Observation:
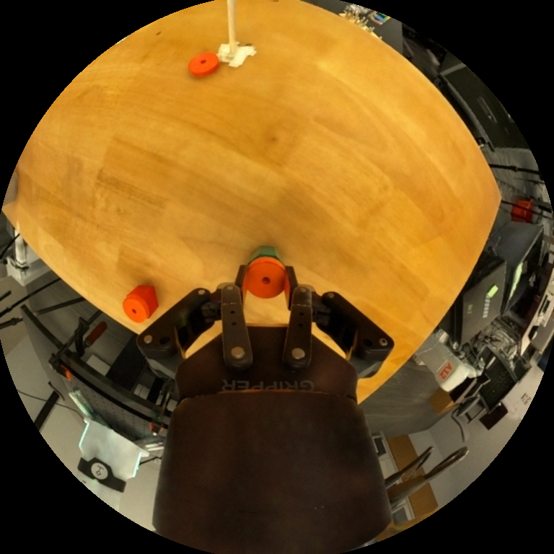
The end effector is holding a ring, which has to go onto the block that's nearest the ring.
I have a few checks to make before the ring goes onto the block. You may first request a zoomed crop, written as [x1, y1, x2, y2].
[210, 220, 310, 320]
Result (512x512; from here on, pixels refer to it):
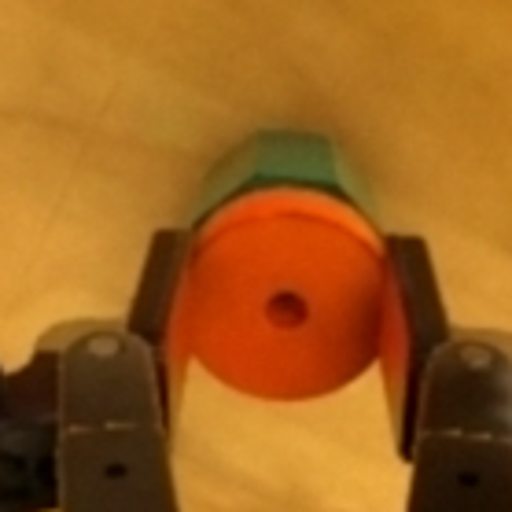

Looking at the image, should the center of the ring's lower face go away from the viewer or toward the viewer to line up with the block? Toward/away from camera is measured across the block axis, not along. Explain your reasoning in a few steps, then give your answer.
Leading end at [287, 285], block at [286, 272]
Gap along the axis ≈ 12.6 mm
Pushed straight on, it lands at [286, 259]
Its miss has a component of 12.5 px toward the viewer
Scale that way ≈ 4.95 px/mm
Offset = 12.5 / 4.95 = 2.5 mm
=> Away

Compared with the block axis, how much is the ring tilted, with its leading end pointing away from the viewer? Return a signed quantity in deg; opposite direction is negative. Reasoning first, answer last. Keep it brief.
If it were straight, the ring would be seen about 22° from end-on
It's seen about 28° from end-on
Its back end leans 28 - 22 = 6° away from the viewer, so its leading end points toward the viewer
=> -6
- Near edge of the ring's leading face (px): [285, 188]
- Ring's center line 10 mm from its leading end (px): [286, 313]
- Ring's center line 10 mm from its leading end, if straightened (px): [287, 308]
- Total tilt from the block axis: 5°
